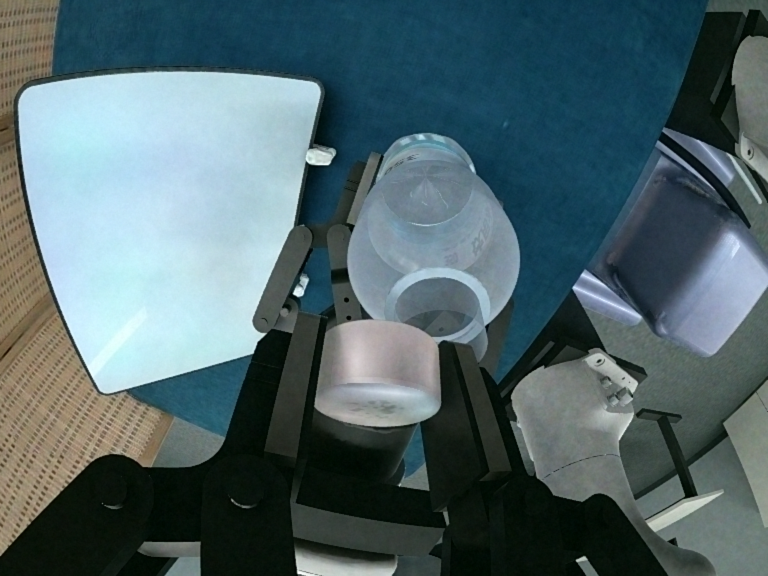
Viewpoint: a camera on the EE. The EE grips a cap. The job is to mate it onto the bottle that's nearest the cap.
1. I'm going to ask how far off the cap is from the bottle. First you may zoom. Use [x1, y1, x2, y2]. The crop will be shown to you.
[240, 200, 560, 520]
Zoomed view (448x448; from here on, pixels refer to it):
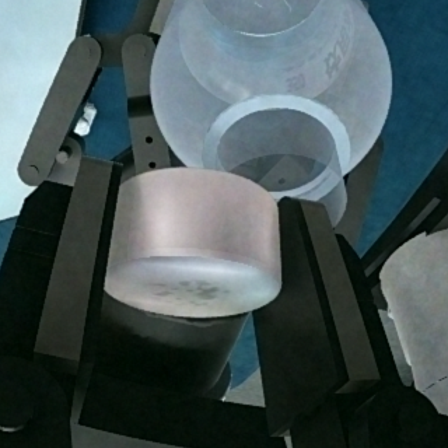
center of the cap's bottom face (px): [193, 214]
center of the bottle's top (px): [276, 159]
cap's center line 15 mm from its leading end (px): [189, 293]
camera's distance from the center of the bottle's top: 9.7 cm
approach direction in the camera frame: [0.08, -0.58, 0.81]
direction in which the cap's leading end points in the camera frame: [0.04, -0.77, 0.64]
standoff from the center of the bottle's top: 17 mm
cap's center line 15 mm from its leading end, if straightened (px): [184, 282]
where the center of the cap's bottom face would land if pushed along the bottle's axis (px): [201, 153]

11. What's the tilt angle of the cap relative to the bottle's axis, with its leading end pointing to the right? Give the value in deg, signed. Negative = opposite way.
-2

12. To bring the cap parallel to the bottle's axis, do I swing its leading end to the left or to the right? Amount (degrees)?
right, 2°

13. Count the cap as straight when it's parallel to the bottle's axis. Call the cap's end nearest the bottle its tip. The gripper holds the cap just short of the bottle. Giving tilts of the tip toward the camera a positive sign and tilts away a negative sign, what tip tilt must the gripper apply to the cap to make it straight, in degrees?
-15°

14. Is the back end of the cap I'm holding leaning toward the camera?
No.
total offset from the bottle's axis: 16 mm
